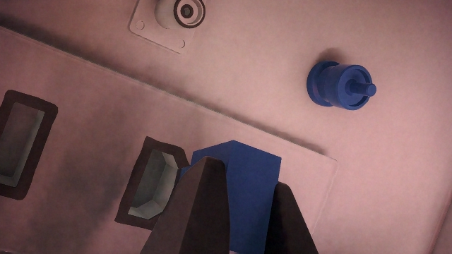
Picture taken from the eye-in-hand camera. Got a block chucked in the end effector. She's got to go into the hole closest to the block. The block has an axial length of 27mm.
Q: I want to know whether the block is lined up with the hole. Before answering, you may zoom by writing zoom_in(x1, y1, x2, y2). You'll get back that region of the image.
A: zoom_in(100, 84, 270, 254)
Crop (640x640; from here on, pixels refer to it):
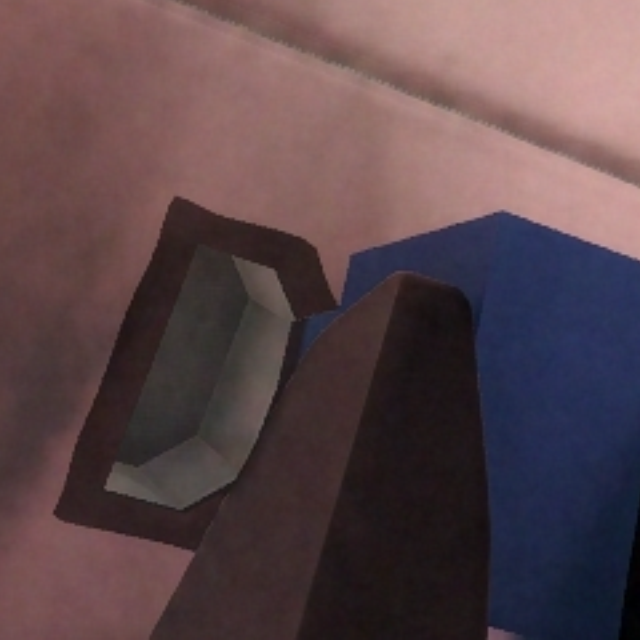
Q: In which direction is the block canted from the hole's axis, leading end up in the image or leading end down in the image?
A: down
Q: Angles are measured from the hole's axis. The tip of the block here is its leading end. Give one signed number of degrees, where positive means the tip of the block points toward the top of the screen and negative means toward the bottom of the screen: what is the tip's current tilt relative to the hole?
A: -19.0
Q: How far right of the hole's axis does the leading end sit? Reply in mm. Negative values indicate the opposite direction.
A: 1
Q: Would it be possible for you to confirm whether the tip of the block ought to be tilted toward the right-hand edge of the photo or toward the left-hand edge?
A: It ought to be tilted toward the right-hand edge.
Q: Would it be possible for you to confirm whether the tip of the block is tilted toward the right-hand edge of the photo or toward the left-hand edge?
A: It is tilted toward the left-hand edge.
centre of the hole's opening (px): x=213, y=386
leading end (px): x=319, y=465
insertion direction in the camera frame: [-0.44, -0.15, 0.89]
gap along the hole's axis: 19 mm
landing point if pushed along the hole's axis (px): x=220, y=388
